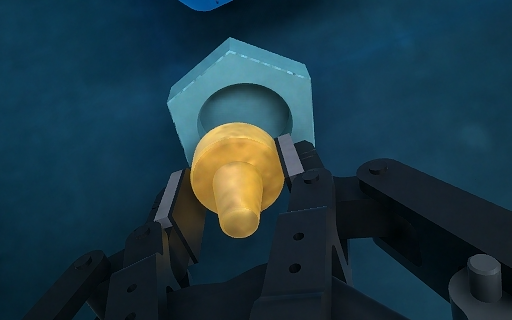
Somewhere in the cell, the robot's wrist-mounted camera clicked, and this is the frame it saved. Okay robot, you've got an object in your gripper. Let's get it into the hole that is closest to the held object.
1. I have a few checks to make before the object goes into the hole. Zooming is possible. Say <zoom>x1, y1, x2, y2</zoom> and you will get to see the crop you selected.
<zoom>120, 40, 400, 320</zoom>
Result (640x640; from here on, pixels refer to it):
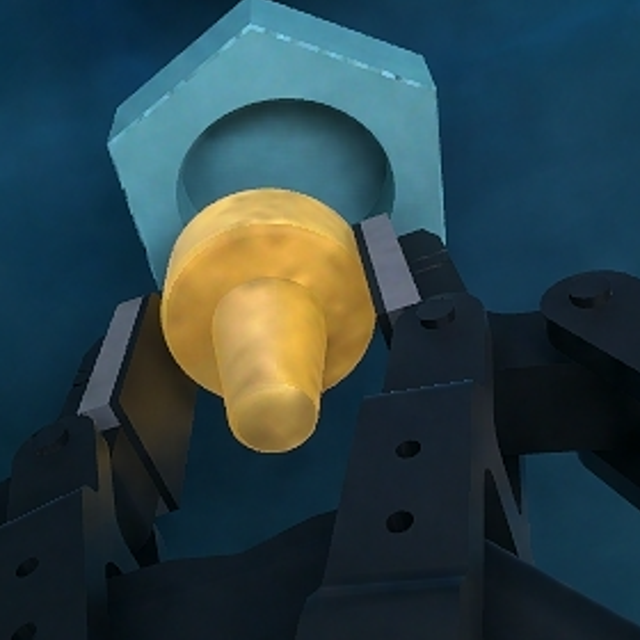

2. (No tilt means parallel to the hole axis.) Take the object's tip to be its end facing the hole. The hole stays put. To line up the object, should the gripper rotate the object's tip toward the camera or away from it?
Rotate the tip 9° toward the camera.

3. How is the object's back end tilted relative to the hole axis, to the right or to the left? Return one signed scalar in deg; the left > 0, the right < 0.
-1

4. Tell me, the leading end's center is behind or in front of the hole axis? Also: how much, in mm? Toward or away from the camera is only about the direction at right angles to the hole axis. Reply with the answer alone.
14.6 mm behind

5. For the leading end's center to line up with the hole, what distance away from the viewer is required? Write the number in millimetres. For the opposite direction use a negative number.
-14.6
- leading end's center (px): (267, 276)
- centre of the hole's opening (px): (286, 199)
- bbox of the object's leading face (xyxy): [169, 186, 364, 357]
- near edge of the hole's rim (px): (283, 98)
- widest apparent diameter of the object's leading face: 195 px
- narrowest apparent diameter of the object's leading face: 170 px
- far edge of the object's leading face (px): (271, 357)
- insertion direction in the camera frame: [-0.05, -0.62, 0.79]
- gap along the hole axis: 5.3 mm
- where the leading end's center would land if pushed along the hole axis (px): (267, 260)
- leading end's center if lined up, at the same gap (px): (287, 214)
